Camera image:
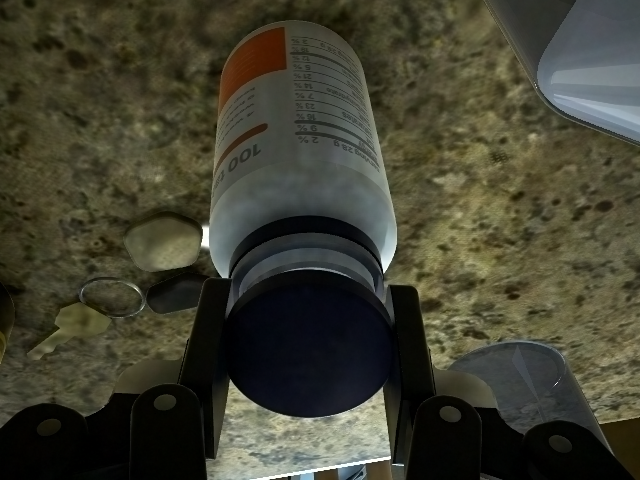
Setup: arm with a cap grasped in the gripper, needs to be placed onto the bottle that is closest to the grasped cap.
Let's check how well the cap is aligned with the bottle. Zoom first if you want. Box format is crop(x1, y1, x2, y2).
crop(120, 190, 400, 470)
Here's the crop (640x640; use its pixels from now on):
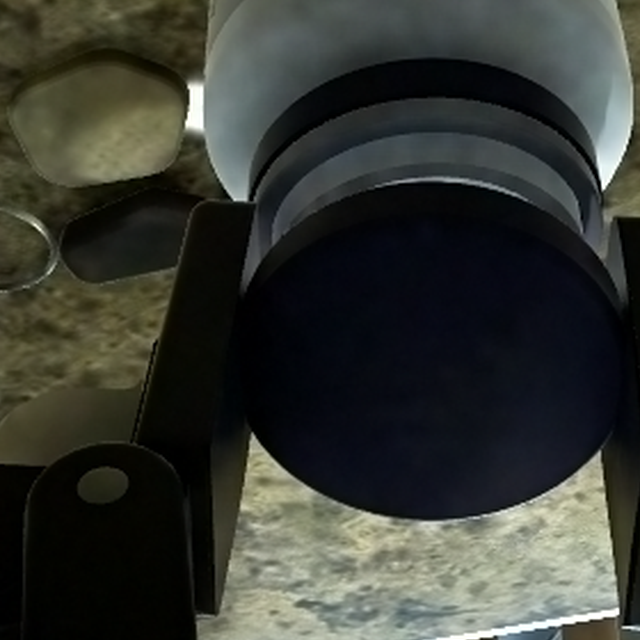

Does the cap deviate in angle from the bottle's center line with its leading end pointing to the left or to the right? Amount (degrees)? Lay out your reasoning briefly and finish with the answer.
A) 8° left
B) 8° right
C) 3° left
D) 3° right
Leading end at [432, 340]
10 mm back along its center line: [430, 408]
If it were straight, that would be at [438, 424]
The difference has a component of 6.1 px to the left
At about 10.53 px/mm, that's 6.1 / 10.53 = 0.6 mm
Its tail end leans asin(0.6 / 10) = 3° that way, so its leading end points to the right
Answer: D

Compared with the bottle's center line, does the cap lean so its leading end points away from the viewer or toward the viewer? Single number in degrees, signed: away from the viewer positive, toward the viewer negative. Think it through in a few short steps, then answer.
If it were straight, the cap would be seen about 53° from end-on
It's seen about 40° from end-on
Its tail end leans 53 - 40 = 13° toward the viewer, so its leading end points away from the viewer
Answer: +13

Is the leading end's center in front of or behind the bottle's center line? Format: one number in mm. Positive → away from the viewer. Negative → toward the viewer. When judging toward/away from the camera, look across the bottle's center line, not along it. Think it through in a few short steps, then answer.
Leading end at [432, 340], bottle at [429, 272]
Gap along the axis ≈ 9.4 mm
Pushed straight on, it lands at [427, 268]
Its miss has a component of 3.9 px toward the viewer
Scale that way ≈ 6.14 px/mm
Offset = 3.9 / 6.14 = 0.6 mm
Answer: -0.6

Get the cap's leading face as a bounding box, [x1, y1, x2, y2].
[240, 180, 625, 480]

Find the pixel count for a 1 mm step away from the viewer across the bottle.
6.1

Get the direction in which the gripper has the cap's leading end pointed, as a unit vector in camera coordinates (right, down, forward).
[0.00, -0.52, 0.86]

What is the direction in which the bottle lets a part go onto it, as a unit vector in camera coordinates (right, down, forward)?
[-0.06, -0.70, 0.71]
